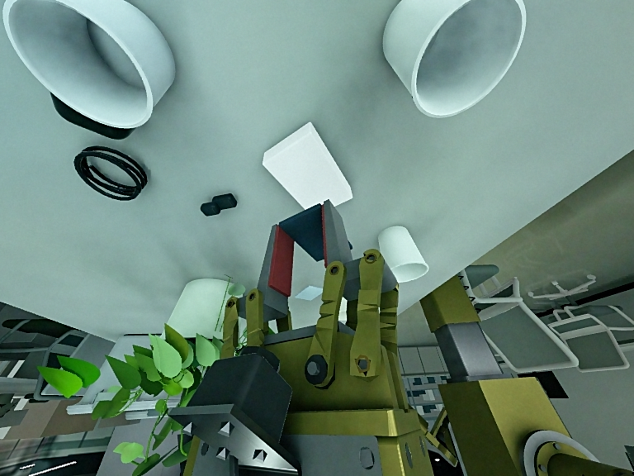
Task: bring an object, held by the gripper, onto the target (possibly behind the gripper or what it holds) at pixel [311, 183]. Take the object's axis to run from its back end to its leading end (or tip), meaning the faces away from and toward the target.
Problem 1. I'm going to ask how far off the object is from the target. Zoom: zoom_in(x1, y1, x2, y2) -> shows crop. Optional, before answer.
zoom_in(150, 60, 400, 310)
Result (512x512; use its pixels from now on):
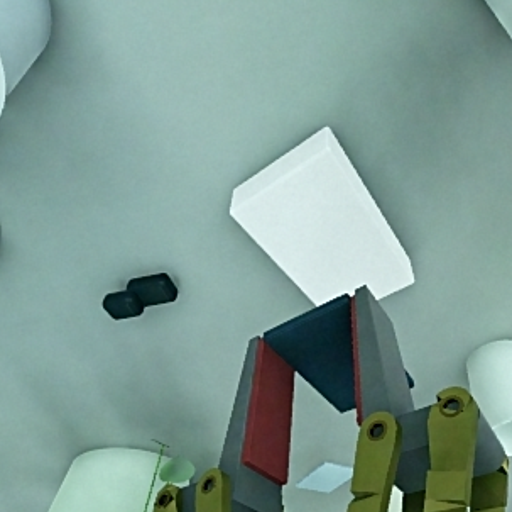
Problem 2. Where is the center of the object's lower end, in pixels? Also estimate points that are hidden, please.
(343, 357)
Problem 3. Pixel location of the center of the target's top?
(330, 251)
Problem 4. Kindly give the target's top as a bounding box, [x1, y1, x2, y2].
[228, 147, 415, 322]
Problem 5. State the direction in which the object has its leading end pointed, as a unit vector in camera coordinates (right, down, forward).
[-0.02, -0.76, 0.65]
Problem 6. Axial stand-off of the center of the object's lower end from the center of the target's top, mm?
94.6 mm
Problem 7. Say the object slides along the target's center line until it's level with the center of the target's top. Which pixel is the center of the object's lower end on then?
(334, 227)
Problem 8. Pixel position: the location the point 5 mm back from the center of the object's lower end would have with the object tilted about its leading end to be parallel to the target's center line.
(344, 366)
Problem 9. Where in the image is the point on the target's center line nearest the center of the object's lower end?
(338, 379)
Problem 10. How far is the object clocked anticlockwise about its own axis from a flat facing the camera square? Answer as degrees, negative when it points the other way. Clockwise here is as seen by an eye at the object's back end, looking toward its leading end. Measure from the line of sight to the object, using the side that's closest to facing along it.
29
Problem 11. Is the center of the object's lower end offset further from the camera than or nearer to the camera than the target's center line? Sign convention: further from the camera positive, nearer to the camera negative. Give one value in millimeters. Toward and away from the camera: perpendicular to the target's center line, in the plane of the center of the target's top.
-16.7
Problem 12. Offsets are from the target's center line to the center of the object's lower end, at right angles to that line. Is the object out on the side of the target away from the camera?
No
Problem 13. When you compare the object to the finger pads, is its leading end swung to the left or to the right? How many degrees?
Can't tell exactly from this view: probably between 4° left and 32° right. I'd look again from closer, or from another side.
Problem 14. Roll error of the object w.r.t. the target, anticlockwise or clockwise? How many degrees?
1° clockwise
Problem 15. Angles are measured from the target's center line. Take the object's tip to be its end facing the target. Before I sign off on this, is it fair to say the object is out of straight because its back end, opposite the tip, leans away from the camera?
No
